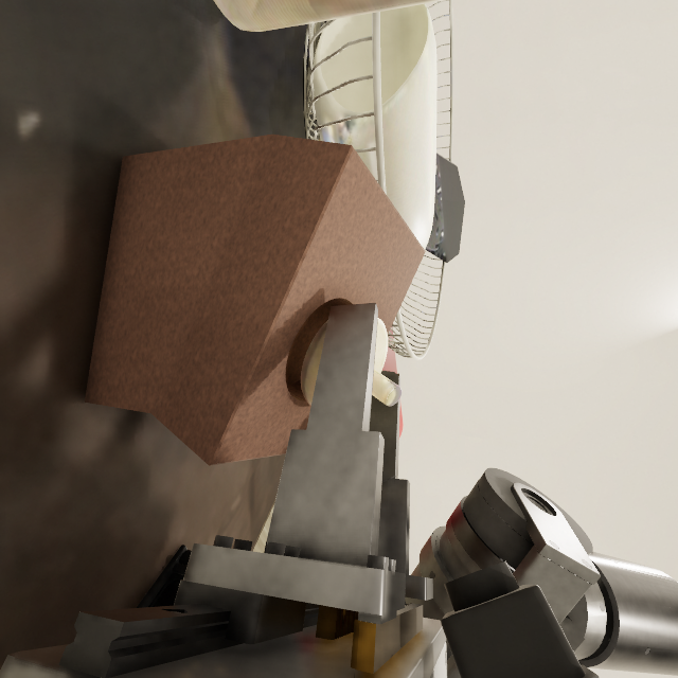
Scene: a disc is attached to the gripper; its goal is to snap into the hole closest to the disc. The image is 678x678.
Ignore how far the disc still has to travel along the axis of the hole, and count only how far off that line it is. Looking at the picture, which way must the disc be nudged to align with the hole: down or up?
Up
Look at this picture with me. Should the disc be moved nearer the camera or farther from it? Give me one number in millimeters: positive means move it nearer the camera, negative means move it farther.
+5.8 mm
